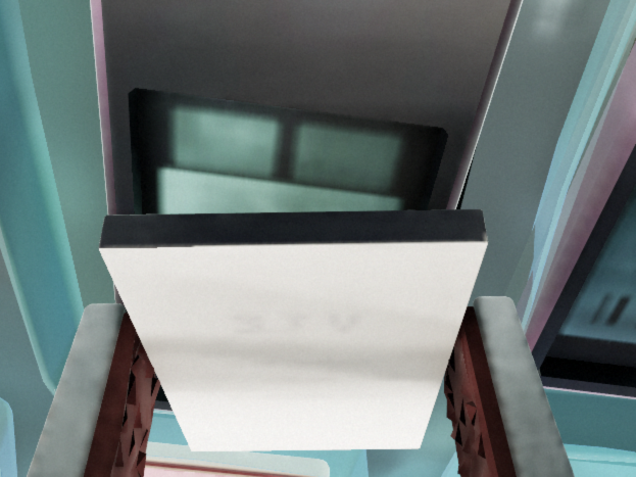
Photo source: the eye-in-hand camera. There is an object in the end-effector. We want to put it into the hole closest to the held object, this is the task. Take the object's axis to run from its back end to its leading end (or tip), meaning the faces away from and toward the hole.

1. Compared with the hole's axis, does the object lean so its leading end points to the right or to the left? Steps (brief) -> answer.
Leading end at [300, 346]
10 mm back along its center line: [300, 411]
If it were straight, that would be at [296, 402]
The difference has a component of 6.0 px to the right
At about 7.23 px/mm, that's 6.0 / 7.23 = 0.8 mm
Its back end leans asin(0.8 / 10) = 5° that way, so its leading end points to the left
Final answer: Left
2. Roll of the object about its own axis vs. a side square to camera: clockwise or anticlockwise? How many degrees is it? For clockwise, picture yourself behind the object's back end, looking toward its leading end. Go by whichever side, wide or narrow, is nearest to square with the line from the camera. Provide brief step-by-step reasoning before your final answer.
Across its leading end, its midline runs from [160, 347] to [442, 344]
Square to the camera, that would run from [159, 346] to [441, 345]
So it's rolled about 1° anticlockwise
Final answer: 1° anticlockwise
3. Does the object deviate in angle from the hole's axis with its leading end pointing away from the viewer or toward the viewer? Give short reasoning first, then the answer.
If it were straight, the object would be seen about 50° from end-on
It's seen about 64° from end-on
Its back end leans 64 - 50 = 14° away from the viewer, so its leading end points toward the viewer
Final answer: Toward
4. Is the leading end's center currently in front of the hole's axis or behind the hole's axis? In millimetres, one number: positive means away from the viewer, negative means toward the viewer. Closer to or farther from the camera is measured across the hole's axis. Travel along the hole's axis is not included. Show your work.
Leading end at [300, 346], hole at [269, 288]
Gap along the axis ≈ 13.6 mm
Pushed straight in, it lands at [306, 281]
Its miss has a component of 10.6 px toward the viewer
Scale that way ≈ 4.37 px/mm
Offset = 10.6 / 4.37 = 2.4 mm
Final answer: -2.4
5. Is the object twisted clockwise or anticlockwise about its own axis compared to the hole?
Anticlockwise
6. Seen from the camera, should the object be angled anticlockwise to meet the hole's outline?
No
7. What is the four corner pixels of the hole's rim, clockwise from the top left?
[126, 83], [454, 127], [366, 425], [141, 399]
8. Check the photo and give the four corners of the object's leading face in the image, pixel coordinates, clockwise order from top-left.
[103, 213], [483, 207], [417, 424], [193, 427]
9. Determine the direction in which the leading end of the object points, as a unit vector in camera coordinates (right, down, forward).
[-0.01, -0.82, 0.57]
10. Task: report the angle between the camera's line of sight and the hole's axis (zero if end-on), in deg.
45
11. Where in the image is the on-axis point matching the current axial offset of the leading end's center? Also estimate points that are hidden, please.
[261, 352]
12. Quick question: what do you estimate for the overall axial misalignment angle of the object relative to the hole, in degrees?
15
